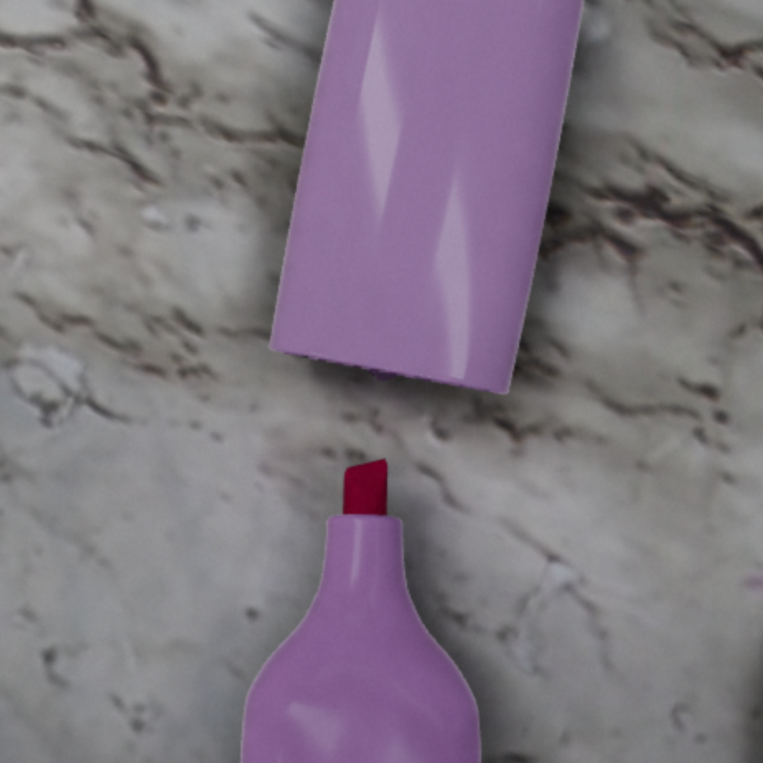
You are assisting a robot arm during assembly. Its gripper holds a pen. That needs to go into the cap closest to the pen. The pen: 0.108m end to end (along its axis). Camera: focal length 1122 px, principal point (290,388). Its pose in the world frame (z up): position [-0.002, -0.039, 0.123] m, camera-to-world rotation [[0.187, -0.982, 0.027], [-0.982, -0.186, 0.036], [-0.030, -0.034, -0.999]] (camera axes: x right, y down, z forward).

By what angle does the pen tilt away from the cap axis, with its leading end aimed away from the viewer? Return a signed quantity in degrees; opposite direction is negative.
12

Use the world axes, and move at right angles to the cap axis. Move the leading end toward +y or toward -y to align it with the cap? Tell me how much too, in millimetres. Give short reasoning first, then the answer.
Move to the right ≈ 0.5 mm, along [0.00, -1.00, 0.04]
Move away from the viewer ≈ 2.3 mm, along [0.05, -0.04, -1.00]
y: 0.5 × -1.0 + 2.3 × -0.04 = -0.6 mm
So: 0.6 mm -y

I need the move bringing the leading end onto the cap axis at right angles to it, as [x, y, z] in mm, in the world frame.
[0.1, -0.6, -2.3]

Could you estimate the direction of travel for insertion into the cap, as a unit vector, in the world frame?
[1.00, 0.00, 0.05]

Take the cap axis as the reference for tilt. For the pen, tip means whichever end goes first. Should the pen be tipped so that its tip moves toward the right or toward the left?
Its tip should move toward the right.

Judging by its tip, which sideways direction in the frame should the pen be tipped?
Right

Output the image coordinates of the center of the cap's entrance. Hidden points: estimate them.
(387,372)

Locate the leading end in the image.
(366,457)

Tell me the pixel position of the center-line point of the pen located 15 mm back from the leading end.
(363,615)

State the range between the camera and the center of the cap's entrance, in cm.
11.1 cm

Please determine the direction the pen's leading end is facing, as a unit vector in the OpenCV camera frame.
[0.03, -0.98, 0.20]

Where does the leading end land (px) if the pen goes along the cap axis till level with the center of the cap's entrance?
(382,370)

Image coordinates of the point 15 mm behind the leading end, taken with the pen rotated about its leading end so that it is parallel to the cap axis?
(337,609)
